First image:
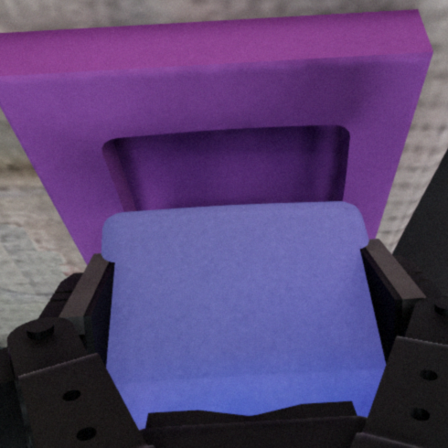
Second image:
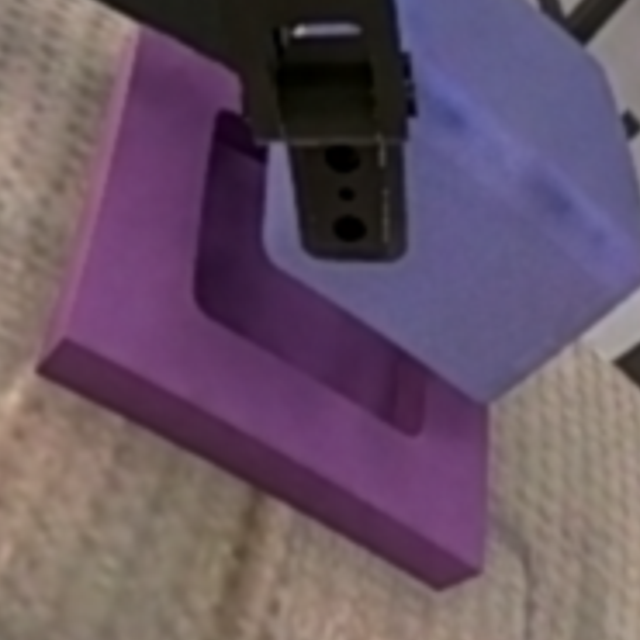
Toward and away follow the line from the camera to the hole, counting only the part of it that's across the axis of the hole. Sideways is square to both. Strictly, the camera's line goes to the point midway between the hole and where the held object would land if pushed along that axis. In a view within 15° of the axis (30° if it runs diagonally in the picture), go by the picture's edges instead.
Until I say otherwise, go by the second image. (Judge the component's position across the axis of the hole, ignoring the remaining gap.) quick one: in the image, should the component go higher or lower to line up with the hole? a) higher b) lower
a
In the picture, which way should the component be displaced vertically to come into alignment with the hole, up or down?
Up
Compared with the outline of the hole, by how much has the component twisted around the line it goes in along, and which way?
Clockwise, 2°.
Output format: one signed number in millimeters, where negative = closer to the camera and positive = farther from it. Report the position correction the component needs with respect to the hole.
-2.4
